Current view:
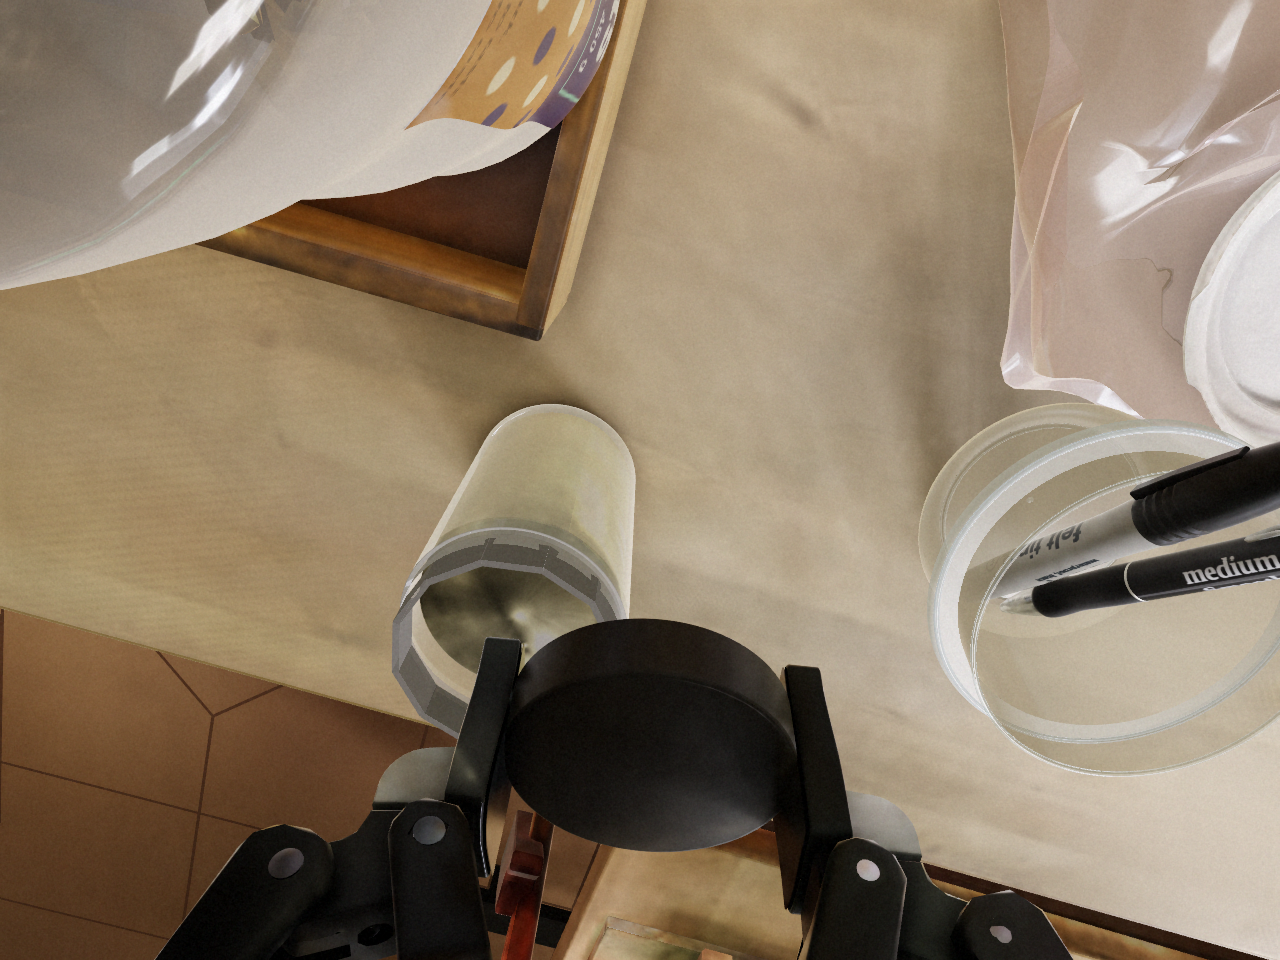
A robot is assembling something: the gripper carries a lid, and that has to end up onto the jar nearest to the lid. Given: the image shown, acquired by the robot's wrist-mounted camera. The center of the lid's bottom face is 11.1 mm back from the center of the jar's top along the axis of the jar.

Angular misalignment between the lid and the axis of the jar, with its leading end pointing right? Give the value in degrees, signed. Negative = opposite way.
-1
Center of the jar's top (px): (503, 661)
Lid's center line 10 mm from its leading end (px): (649, 758)
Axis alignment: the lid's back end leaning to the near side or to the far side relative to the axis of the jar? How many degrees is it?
12° to the far side
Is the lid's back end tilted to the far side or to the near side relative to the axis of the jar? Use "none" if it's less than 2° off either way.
Far side
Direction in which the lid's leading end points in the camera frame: [0.04, -0.57, 0.82]
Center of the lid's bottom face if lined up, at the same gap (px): (492, 696)
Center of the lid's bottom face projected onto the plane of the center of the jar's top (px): (651, 678)
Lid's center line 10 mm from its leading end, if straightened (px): (649, 750)
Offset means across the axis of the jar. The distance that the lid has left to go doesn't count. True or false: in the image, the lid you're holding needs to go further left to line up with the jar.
True
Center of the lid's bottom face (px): (650, 714)
